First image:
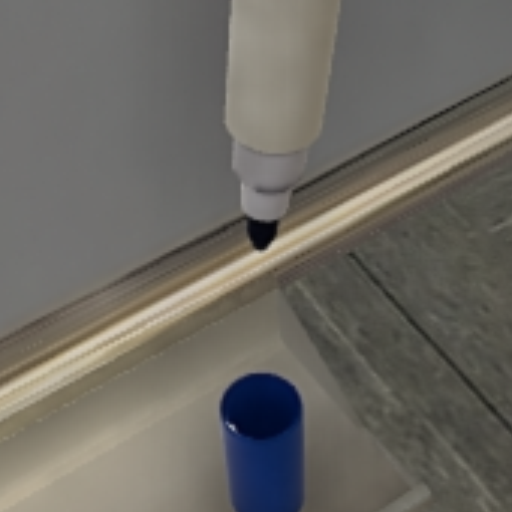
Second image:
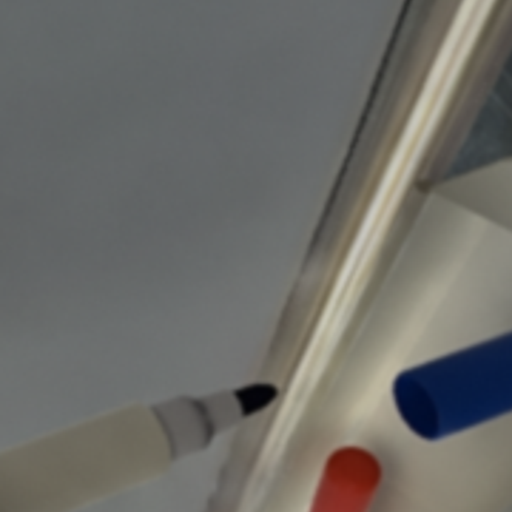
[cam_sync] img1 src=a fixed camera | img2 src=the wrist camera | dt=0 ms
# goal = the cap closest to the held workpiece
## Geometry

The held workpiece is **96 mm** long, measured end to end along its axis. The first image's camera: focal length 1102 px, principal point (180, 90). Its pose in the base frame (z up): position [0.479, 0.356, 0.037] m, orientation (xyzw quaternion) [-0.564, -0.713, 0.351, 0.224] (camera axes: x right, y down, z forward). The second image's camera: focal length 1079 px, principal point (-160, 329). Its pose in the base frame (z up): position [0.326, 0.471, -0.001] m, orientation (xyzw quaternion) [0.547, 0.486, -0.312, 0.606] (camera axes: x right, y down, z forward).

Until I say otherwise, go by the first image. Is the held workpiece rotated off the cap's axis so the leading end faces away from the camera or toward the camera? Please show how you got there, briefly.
If it were straight, the held workpiece would be seen about 41° from end-on
It's seen about 43° from end-on
Its rear end leans 43 - 41 = 2° away from the camera, so its leading end points toward the camera
=> Toward
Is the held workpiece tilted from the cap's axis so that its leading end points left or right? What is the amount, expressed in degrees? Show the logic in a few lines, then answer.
Leading end at (260, 248)
30 mm back along its center line: (280, 52)
If it were straight, that would be at (251, 59)
The difference has a component of 29.1 px right
At about 9.52 px/mm, that's 29.1 / 9.52 = 3.1 mm
Its rear end leans asin(3.1 / 30) = 6° that way, so its leading end points left
=> 6° left
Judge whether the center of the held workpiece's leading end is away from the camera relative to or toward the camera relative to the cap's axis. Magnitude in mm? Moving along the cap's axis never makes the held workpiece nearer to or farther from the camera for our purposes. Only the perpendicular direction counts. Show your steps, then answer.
The first image: leading end at (260, 248), cap at (260, 406)
The second image: leading end at (276, 389), cap at (416, 406)
Let g be the gap along the axis, d the offset away from the first image's camera, and s the offset to the right in the first image
s ≈ 0.9 mm
In the first image it looks 18.6 mm out along the axis: 0.54 g + 0.84 d = 18.6
In the second image it looks 14.9 mm out along the axis: 0.88 g - 0.12 d - 0.46 s = 14.9
Solving: g = 18.8 mm, d = 10.1 mm
=> 10.1 mm away
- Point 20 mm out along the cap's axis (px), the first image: (255, 307)
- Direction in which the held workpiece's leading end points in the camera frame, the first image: [-0.03, 0.78, 0.63]
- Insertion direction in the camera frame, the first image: [0.08, 0.75, 0.65]
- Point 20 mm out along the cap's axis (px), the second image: (290, 458)
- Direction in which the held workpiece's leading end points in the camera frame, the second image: [0.93, -0.32, 0.17]
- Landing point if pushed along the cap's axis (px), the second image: (394, 341)
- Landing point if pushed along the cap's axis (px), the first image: (264, 340)
